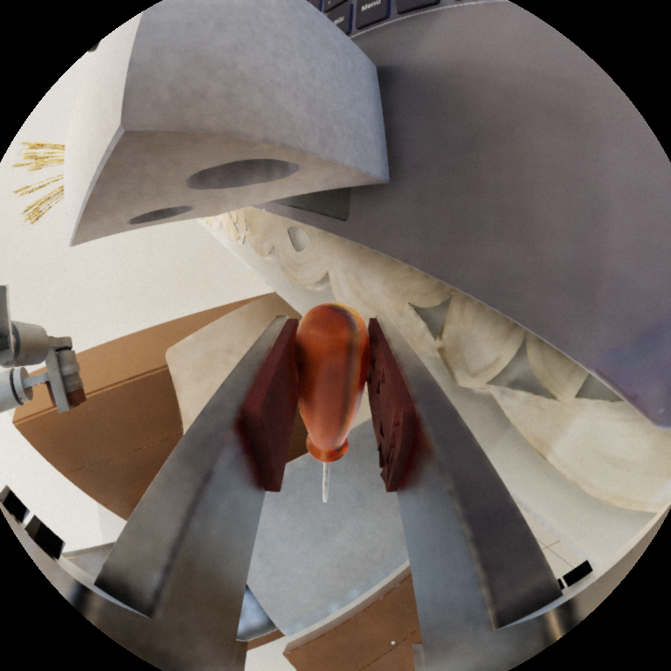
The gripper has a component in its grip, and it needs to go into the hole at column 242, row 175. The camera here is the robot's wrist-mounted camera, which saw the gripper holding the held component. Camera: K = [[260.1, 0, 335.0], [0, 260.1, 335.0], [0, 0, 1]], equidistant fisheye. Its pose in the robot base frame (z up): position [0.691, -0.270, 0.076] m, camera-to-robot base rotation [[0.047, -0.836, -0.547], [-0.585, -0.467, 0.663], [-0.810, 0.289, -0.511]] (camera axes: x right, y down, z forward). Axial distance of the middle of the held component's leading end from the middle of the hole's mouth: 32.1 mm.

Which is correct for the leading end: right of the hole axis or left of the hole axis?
right
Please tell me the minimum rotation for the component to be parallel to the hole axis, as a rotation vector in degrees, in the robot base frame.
[-1, 3, 15]
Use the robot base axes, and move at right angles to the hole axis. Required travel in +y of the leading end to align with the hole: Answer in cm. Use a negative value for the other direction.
0.68
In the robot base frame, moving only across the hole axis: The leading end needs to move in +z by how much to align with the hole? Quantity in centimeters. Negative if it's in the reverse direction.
1.54
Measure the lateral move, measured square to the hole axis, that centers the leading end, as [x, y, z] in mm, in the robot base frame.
[-1.4, 6.8, 15.4]
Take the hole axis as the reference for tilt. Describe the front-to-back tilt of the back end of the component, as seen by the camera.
Leaning away from the camera
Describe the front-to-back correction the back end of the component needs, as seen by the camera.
Leaning toward the camera
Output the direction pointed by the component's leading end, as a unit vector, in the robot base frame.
[1.00, -0.06, 0.05]
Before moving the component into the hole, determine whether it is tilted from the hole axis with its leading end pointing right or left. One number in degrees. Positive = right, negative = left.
4
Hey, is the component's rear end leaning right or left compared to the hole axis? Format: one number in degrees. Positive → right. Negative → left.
-4
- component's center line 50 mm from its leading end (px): (328, 429)
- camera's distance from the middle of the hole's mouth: 5.8 cm
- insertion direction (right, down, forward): [-0.07, -0.91, -0.41]
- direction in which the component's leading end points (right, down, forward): [0.05, -0.79, -0.61]
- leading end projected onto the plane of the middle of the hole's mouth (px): (323, 167)
